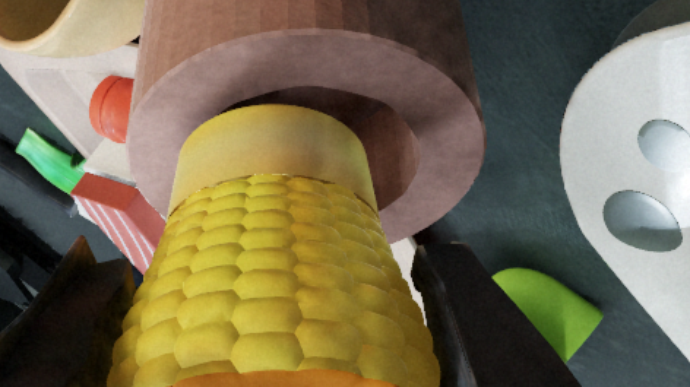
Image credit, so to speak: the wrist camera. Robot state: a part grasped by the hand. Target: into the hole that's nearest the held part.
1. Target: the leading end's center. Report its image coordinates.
[273, 163]
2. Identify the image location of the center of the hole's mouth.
[307, 165]
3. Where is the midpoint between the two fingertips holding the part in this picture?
[274, 259]
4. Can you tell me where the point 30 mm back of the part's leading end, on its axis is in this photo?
[275, 364]
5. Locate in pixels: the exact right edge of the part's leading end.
[366, 161]
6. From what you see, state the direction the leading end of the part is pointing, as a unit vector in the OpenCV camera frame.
[-0.04, -0.80, 0.60]
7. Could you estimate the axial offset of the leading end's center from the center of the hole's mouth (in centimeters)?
0.31 cm
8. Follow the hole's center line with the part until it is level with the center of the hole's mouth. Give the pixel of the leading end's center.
[273, 146]
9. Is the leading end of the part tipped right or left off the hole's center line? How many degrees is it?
0°
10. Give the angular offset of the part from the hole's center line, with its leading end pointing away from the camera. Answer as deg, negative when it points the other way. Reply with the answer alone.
-1
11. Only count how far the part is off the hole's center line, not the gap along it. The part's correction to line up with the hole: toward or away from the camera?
Away
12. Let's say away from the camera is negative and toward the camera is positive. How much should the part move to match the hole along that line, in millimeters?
-4.4 mm
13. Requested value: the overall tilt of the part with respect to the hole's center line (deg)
1°
